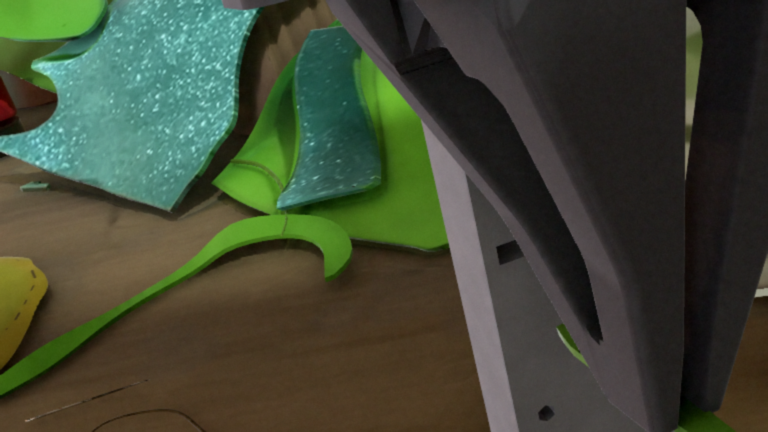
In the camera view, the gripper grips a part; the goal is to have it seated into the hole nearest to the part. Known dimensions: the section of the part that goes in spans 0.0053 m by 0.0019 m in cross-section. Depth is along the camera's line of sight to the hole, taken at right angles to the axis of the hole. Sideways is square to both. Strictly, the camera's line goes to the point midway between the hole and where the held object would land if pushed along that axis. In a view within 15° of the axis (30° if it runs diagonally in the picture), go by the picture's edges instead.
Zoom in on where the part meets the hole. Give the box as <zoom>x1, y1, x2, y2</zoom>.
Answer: <zoom>400, 190, 580, 370</zoom>
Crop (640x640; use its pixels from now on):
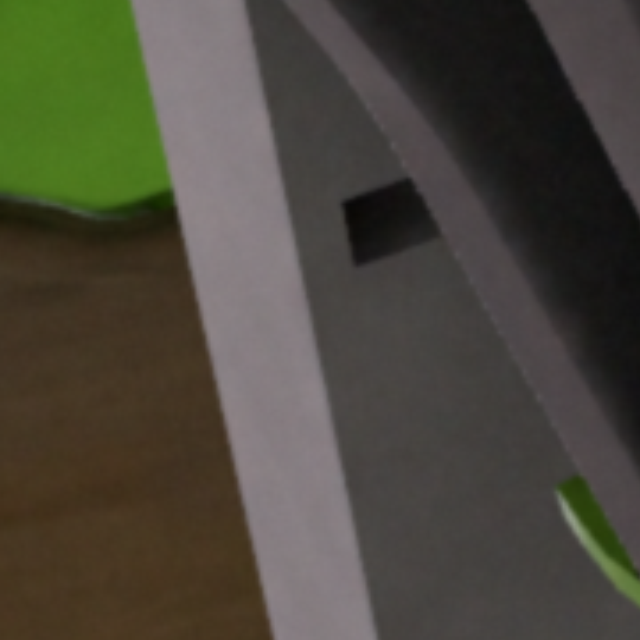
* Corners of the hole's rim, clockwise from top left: (341, 201), (467, 156), (479, 222), (354, 268)
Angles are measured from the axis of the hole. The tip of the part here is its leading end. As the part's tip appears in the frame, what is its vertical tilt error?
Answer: Tip tilted down
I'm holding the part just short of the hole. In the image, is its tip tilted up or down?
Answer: Down
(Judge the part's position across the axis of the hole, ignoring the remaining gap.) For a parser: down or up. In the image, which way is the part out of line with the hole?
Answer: down
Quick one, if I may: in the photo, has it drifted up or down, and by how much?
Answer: Down, 4.4 mm
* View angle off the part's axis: 38 degrees
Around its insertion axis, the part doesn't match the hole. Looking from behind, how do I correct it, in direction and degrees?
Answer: Clockwise by 6°
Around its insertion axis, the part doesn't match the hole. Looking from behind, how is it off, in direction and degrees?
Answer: Counter-clockwise by 6°
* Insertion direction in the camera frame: [-0.29, -0.36, 0.89]
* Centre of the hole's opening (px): (411, 212)
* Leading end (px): (576, 493)
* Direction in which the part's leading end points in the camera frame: [-0.36, -0.24, 0.90]
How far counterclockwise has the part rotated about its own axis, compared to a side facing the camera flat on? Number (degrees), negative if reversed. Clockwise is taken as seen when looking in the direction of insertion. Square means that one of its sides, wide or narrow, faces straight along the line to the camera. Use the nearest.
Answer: -32
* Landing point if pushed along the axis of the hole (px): (391, 305)
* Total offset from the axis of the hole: 5.6 mm
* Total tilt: 8 degrees
